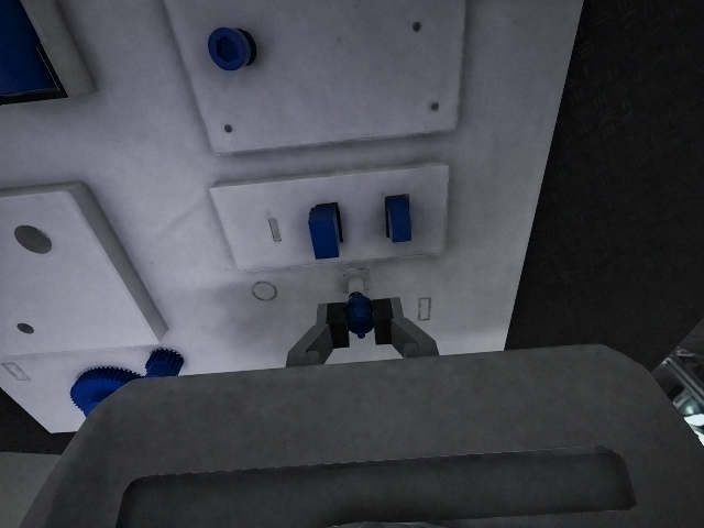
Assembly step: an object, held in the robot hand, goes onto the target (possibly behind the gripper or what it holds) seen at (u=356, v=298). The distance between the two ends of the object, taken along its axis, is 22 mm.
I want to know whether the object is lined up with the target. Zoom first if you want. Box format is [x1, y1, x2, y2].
[290, 240, 410, 360]
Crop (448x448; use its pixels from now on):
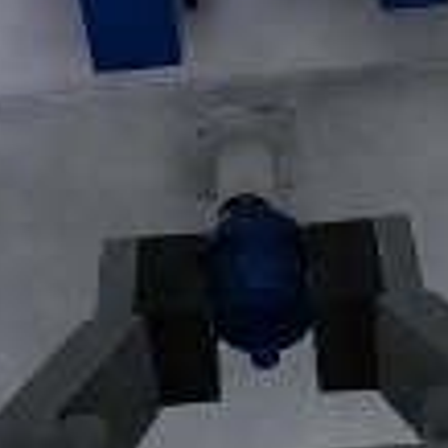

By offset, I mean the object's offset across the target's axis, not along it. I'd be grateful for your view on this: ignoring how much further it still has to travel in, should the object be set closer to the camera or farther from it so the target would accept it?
farther

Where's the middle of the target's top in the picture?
(246, 217)

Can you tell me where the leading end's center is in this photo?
(258, 245)

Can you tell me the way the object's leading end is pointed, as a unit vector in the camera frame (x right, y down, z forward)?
[-0.02, -0.58, 0.81]

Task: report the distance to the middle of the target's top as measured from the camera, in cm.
19.6 cm

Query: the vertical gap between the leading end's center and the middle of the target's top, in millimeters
11.5 mm

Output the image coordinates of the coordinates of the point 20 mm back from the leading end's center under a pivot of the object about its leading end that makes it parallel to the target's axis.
(262, 347)

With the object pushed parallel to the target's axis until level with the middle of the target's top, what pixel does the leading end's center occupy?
(256, 194)

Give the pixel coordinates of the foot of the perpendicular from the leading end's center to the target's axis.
(247, 268)

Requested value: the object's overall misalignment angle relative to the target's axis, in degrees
1°
